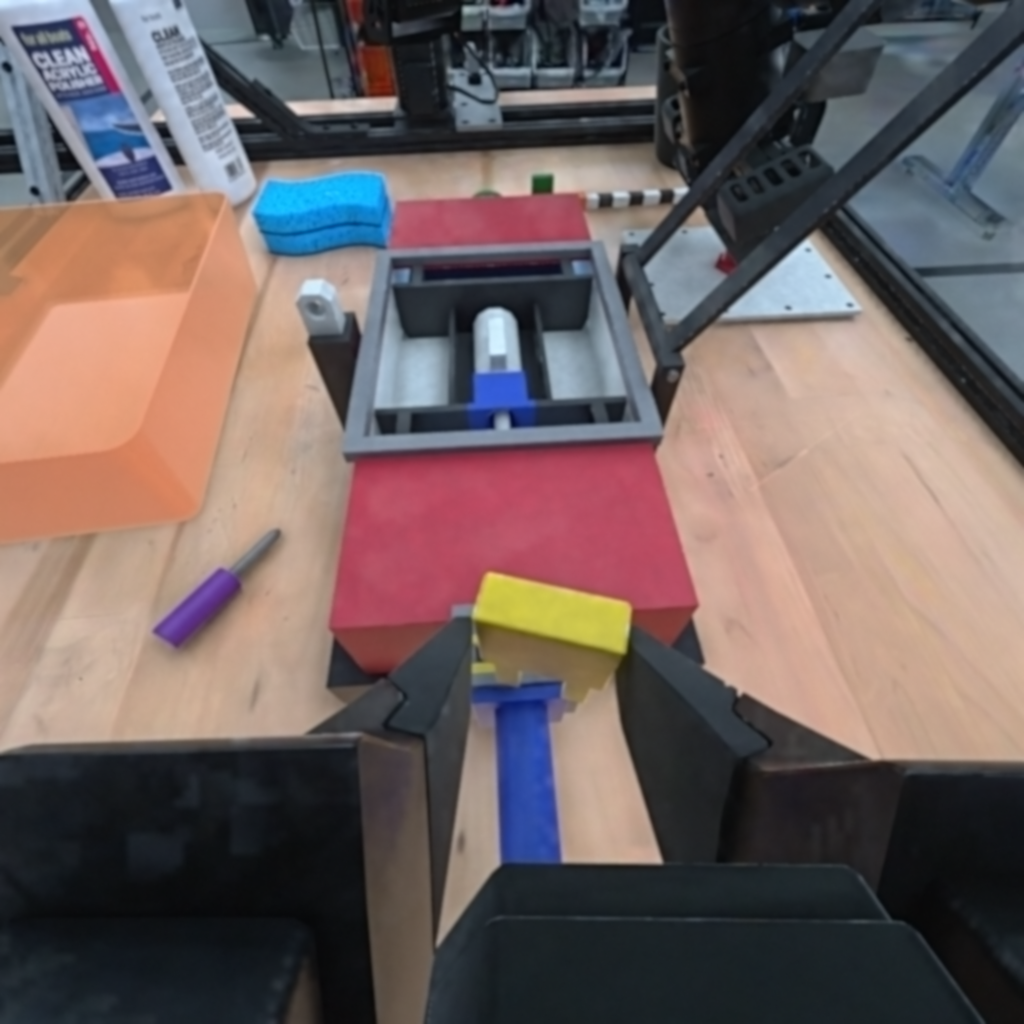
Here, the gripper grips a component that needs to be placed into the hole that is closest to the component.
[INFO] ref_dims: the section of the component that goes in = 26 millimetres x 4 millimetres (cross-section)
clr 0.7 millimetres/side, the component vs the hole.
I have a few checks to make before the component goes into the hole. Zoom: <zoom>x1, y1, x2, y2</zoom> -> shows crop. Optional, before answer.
<zoom>420, 570, 630, 780</zoom>
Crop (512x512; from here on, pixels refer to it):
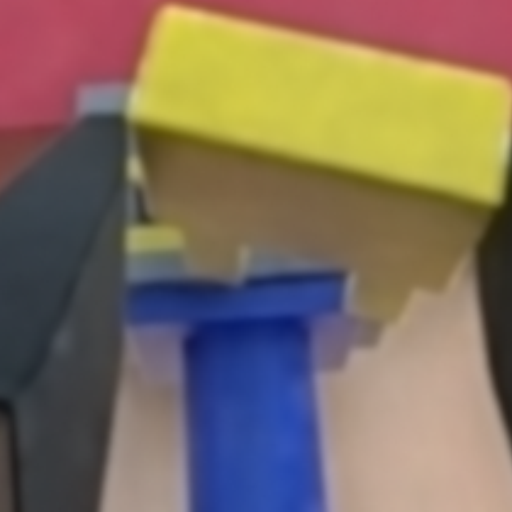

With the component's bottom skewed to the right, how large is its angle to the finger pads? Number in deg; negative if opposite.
1

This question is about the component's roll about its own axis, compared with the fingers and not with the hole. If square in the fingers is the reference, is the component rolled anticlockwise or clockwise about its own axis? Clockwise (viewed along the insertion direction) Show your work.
Across its bottom, its midline runs from (197, 266) to (393, 315)
Square in the fingers, that would run from (193, 289) to (394, 291)
So it's rolled about 13° clockwise
Final answer: Clockwise

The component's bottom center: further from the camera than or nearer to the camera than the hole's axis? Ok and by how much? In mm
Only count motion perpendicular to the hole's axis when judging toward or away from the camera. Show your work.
Bottom at (294, 290), hole at (238, 196)
Gap along the axis ≈ 1.7 mm
Pushed straight in, it lands at (293, 294)
Its miss has a component of 93.6 px nearer to the camera
Scale that way ≈ 7.96 px/mm
Offset = 93.6 / 7.96 = 11.8 mm
Final answer: 11.8 mm nearer

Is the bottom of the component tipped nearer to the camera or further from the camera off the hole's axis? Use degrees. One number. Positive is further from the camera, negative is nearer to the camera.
1

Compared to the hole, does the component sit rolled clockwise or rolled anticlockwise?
Clockwise

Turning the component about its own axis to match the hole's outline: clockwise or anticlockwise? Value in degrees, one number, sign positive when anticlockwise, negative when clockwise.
17

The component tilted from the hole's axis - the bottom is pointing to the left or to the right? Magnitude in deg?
0°
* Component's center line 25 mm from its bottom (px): (302, 230)
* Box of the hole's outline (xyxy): [128, 165, 351, 229]
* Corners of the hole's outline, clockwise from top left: (128, 178), (345, 165), (351, 215), (129, 229)
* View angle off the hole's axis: 19°
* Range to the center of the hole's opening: 16.2 cm
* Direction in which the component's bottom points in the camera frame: [0.01, 0.55, 0.83]
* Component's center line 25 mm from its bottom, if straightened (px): (302, 226)
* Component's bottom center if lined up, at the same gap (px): (238, 192)
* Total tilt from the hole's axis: 1°
